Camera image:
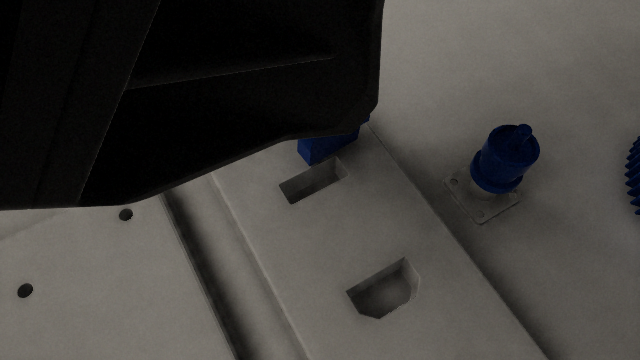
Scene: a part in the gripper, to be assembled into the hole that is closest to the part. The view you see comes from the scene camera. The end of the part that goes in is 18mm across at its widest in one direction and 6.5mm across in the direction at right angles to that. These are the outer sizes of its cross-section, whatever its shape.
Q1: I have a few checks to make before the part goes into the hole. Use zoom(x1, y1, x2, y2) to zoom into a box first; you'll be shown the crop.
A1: zoom(210, 20, 410, 220)
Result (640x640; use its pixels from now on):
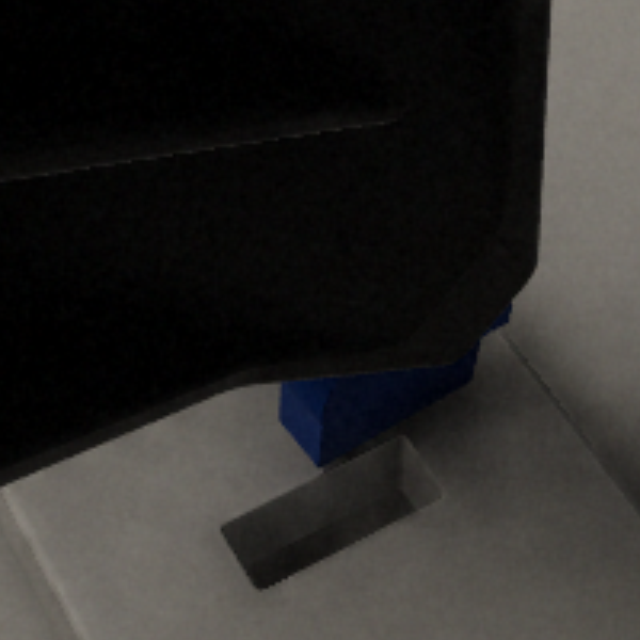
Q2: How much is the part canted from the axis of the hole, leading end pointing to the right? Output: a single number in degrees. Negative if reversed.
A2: -4.1
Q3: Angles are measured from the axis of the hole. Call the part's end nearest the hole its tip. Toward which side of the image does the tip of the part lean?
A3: Left
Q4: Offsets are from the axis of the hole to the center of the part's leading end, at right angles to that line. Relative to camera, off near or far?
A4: Far
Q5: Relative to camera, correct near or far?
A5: Near
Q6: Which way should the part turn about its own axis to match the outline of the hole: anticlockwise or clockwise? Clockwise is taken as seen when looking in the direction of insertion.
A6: Clockwise
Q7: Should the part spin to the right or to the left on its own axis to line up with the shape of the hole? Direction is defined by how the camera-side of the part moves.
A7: Left
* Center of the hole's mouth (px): [333, 510]
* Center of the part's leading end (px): [376, 400]
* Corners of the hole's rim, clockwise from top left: [218, 526], [403, 433], [446, 494], [258, 592]
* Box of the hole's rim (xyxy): [218, 433, 446, 592]
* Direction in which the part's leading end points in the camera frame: [-0.07, 0.51, 0.86]
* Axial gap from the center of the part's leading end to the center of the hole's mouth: 0.8 mm
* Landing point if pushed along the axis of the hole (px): [376, 404]
